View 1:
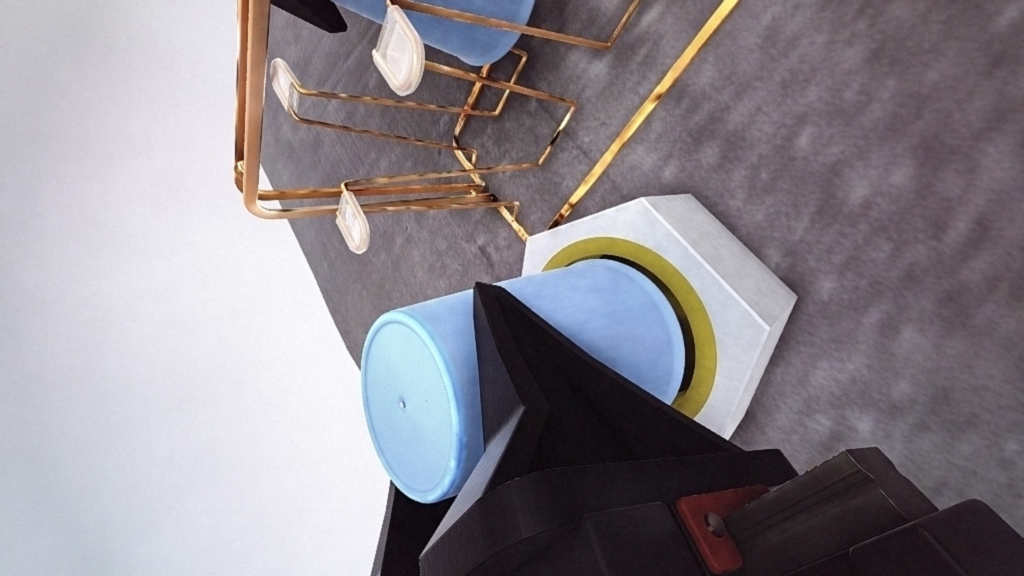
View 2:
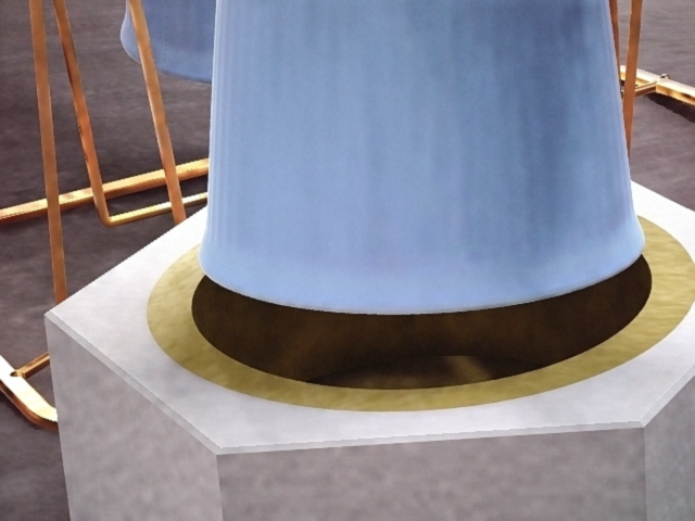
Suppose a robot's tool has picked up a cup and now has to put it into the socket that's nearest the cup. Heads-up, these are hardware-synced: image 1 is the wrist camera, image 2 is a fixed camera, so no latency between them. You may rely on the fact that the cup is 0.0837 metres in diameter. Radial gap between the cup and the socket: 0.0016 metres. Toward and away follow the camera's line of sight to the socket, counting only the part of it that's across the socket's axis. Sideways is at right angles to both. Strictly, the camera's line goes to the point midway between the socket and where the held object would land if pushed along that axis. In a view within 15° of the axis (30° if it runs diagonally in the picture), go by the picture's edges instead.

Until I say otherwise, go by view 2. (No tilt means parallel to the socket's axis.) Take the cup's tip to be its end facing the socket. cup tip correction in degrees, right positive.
2

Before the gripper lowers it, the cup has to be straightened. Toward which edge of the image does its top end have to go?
Left

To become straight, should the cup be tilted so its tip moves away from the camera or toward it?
It should be tilted so its tip moves away from the camera.

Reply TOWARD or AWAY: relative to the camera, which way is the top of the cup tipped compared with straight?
AWAY
